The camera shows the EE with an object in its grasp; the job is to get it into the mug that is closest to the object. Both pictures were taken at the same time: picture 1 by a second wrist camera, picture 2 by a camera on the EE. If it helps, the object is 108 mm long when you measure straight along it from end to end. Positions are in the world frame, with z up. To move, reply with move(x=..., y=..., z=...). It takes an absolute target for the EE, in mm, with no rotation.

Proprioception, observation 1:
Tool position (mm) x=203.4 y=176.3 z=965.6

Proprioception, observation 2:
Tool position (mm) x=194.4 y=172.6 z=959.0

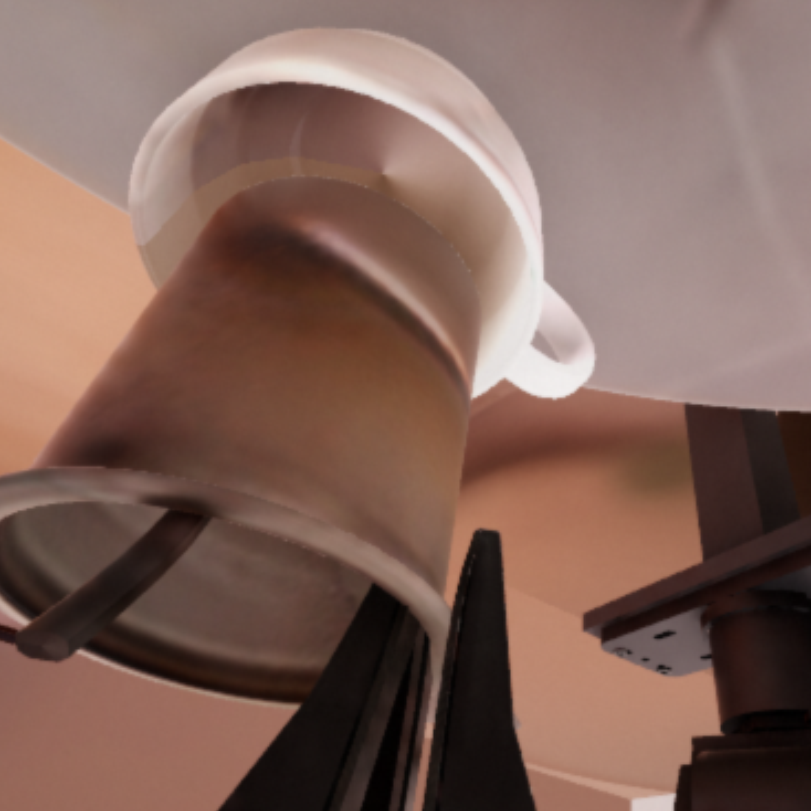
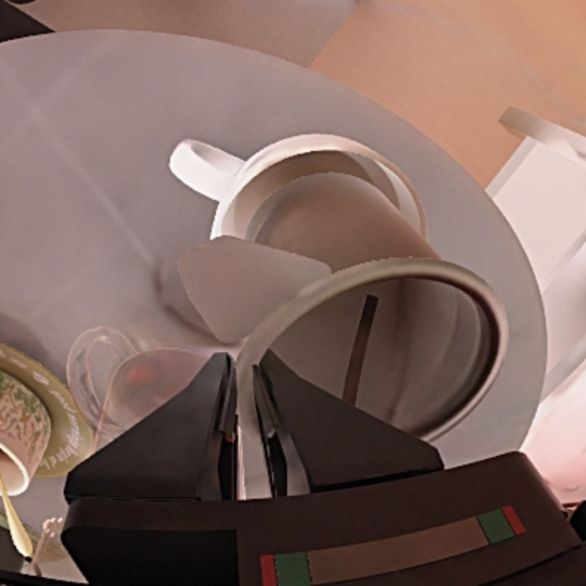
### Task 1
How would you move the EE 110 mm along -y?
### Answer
move(x=194.4, y=62.6, z=959.0)
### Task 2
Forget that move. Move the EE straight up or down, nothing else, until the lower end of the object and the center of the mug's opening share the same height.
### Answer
move(x=194.4, y=172.6, z=955.4)
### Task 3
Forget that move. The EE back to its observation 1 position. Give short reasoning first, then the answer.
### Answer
Now at x=194.4 y=172.6 z=959.0
Move by x=9.0 y=3.7 z=6.6
x: 194.4 + 9.0 = 203.4
y: 172.6 + 3.7 = 176.3
z: 959.0 + 6.6 = 965.6
Answer: move(x=203.4, y=176.3, z=965.6)
